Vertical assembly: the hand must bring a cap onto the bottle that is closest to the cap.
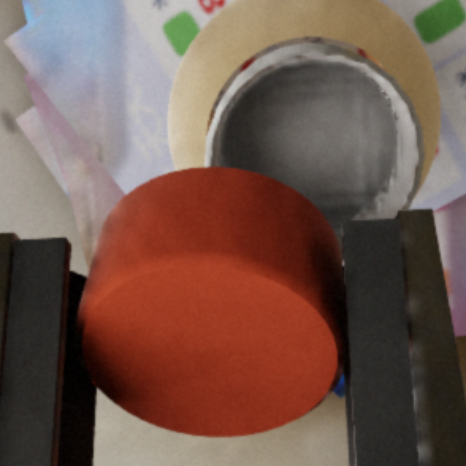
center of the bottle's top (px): [313, 161]
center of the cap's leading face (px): [218, 269]
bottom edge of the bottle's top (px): [308, 266]
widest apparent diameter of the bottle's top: 224 px
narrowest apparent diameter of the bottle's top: 214 px
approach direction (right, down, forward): [0.07, -0.35, 0.93]
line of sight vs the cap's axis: 42 deg
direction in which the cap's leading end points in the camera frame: [0.08, -0.70, 0.71]
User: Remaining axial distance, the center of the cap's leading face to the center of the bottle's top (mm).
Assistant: Unclear from nearly end-on: about 0 to 11 mm. A look from the side would settle it.
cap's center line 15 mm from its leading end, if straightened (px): [212, 300]
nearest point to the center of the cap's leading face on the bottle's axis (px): [316, 170]
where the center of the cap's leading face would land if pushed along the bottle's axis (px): [220, 254]
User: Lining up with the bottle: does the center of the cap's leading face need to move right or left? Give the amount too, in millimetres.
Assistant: 15.2 mm right
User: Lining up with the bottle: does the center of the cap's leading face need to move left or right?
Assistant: right
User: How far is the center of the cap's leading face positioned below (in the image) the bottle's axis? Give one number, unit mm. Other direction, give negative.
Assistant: 16.3
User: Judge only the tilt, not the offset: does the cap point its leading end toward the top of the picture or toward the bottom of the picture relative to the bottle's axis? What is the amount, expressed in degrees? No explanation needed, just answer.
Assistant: 24 deg up
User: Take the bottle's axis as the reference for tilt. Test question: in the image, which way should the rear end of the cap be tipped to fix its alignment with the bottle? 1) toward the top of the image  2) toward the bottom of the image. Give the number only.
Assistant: 1
